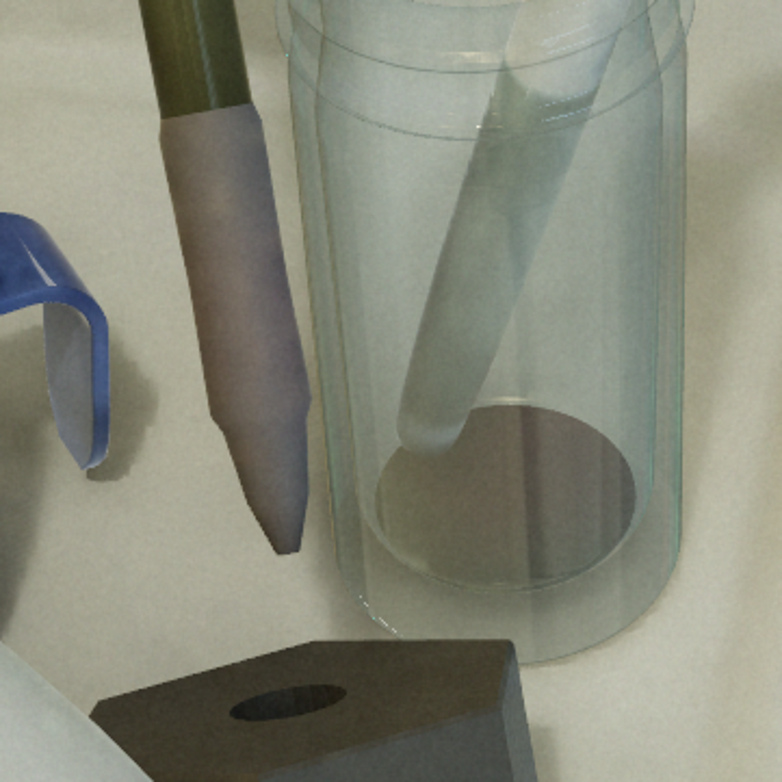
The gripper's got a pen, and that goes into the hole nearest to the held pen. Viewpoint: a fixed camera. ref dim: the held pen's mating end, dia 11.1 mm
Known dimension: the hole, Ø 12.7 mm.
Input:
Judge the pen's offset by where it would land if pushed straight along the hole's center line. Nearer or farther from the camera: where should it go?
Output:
nearer

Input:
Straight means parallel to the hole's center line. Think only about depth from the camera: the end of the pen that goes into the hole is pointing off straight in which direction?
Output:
Toward the camera

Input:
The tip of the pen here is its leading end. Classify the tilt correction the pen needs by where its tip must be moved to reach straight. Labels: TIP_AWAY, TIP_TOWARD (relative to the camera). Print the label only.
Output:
TIP_AWAY

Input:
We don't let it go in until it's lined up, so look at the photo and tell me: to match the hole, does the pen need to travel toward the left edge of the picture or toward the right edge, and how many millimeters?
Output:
Toward the left edge, 3.0 mm

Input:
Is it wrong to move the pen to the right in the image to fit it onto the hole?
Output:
Yes
